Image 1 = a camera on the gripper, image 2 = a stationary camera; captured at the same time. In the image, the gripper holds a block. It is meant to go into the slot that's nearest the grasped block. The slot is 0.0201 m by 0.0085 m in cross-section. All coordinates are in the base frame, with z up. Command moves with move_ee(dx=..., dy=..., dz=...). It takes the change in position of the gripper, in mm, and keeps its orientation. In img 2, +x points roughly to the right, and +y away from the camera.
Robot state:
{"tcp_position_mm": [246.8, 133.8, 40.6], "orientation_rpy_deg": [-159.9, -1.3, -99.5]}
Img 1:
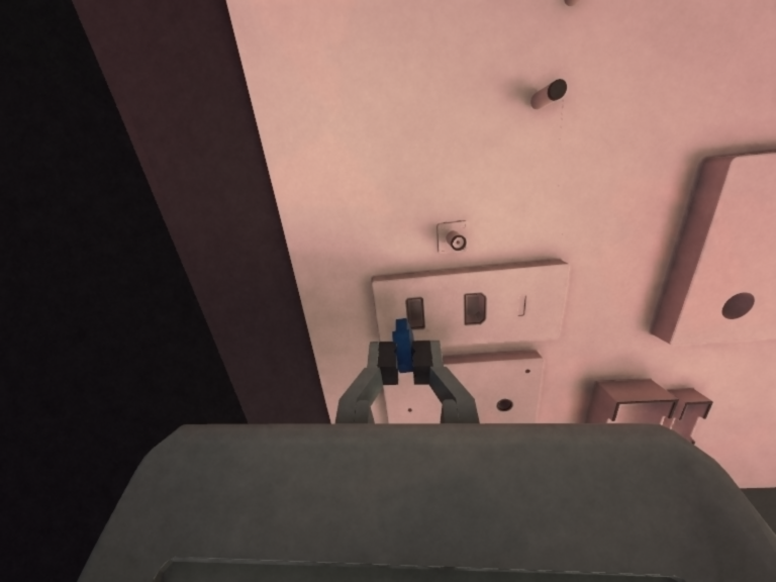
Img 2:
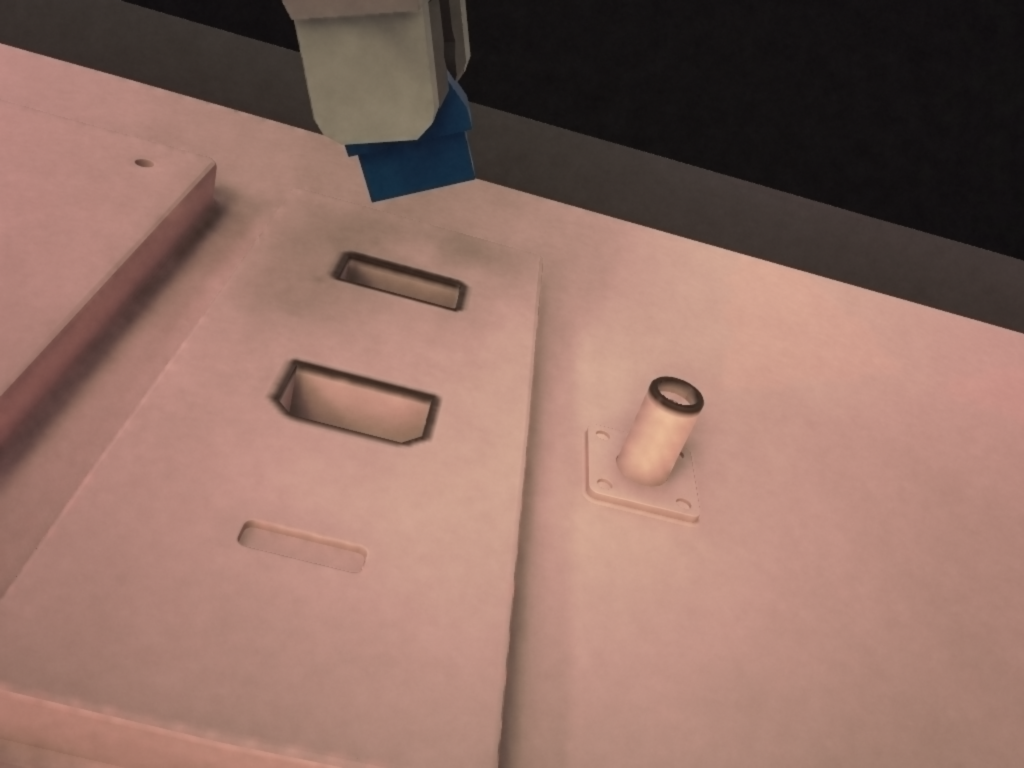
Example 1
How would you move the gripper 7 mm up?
move_ee(dx=0.0, dy=0.0, dz=7.0)
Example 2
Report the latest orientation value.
[-159.9, -1.3, -99.5]
